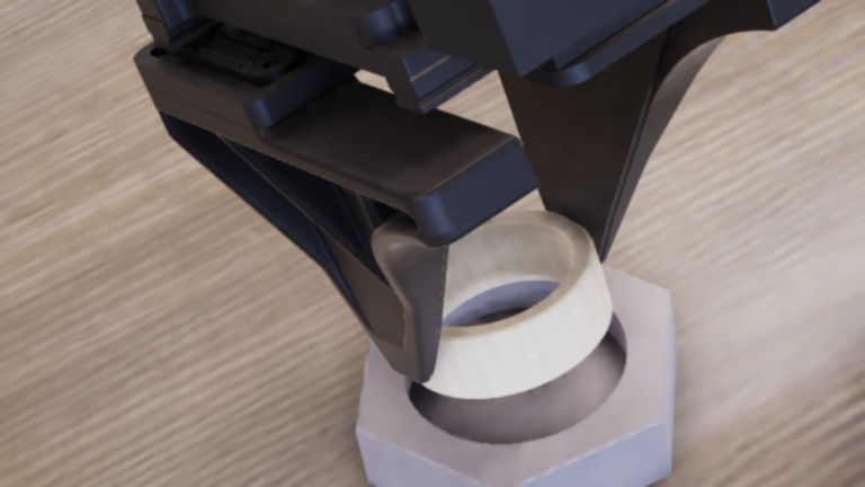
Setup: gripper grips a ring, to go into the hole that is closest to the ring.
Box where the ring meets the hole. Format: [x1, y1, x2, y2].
[380, 127, 740, 487]
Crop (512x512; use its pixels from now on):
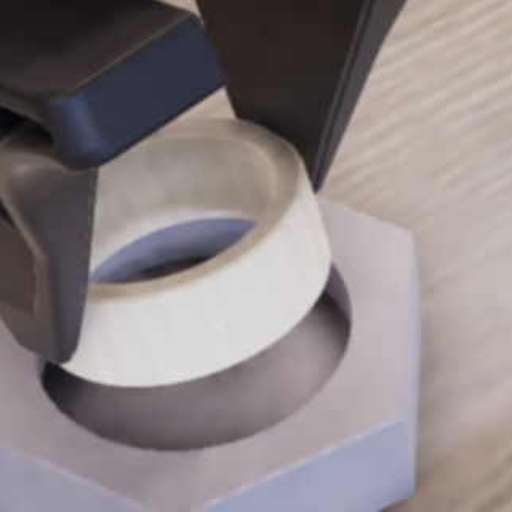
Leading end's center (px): (184, 290)
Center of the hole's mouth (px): (191, 328)
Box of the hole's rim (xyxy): [33, 212, 351, 450]
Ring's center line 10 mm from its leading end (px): (165, 233)
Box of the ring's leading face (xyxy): [40, 197, 331, 388]
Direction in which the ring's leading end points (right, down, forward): [0.28, 0.80, 0.54]
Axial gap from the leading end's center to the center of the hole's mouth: 7.8 mm
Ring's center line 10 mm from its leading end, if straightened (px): (175, 240)
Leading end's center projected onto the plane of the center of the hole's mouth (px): (191, 328)
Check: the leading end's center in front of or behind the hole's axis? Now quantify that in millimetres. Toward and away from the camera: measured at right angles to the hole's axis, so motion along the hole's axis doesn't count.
0.0 mm
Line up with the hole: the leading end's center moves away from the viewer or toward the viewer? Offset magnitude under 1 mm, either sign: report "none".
none
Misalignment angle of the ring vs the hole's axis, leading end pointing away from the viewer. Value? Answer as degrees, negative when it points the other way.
-11
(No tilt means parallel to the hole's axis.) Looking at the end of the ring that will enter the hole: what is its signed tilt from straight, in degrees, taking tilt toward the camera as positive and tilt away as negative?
11°
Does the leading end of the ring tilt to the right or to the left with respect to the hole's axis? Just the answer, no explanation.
Right
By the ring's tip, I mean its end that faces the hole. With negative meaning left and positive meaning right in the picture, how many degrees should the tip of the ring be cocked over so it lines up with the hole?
-6°
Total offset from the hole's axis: 0.0 mm
